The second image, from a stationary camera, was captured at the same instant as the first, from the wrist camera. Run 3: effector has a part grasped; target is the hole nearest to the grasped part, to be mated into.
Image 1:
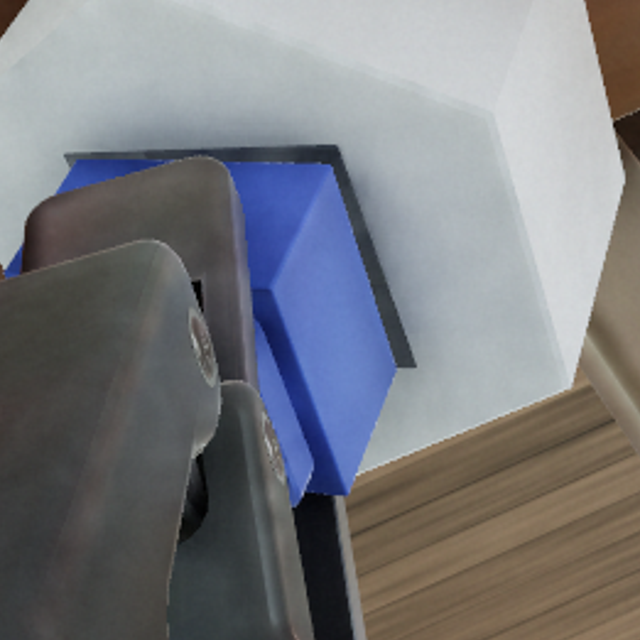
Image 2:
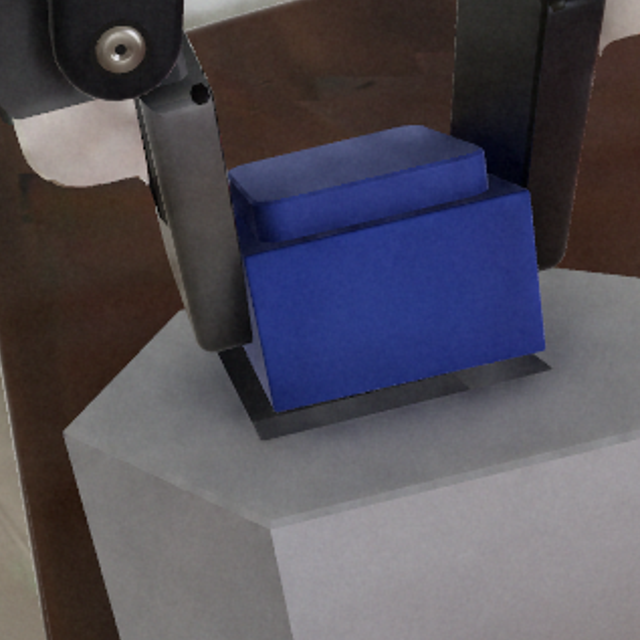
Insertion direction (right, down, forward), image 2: [0.23, 0.91, 0.34]
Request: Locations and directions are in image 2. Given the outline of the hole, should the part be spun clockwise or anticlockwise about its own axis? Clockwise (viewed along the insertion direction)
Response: Anticlockwise
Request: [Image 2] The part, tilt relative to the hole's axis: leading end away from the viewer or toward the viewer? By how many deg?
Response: 2° toward
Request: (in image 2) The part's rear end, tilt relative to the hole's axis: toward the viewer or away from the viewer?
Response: Away
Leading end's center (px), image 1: x=239, y=264
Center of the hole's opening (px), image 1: x=242, y=262
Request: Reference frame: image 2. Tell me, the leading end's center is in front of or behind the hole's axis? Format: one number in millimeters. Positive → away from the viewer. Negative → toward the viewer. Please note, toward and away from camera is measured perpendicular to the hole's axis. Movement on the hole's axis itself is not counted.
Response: -0.5
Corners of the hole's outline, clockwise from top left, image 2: x=211, y=341, x=440, y=284, x=553, y=369, x=261, y=441
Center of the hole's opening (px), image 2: x=361, y=353
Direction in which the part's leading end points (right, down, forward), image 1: [0.36, -0.65, 0.67]
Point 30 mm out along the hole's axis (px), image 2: x=324, y=126
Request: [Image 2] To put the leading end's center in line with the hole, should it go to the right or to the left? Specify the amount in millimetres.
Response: 1.6 mm left
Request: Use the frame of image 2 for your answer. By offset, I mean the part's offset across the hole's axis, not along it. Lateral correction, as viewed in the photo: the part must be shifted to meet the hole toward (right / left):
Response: Left
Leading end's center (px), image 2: x=372, y=339
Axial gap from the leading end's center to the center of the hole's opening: 1.9 mm
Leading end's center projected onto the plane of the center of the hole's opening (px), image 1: x=245, y=253
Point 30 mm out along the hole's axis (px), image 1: x=146, y=461
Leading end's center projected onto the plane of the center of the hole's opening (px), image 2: x=374, y=353
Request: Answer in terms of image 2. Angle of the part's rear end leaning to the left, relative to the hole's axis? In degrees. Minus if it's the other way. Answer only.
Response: 0
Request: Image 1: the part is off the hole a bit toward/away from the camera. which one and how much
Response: toward, 1.7 mm
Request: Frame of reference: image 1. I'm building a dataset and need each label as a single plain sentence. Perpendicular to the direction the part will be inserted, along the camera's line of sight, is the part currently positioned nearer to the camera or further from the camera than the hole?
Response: It is positioned nearer to the camera.
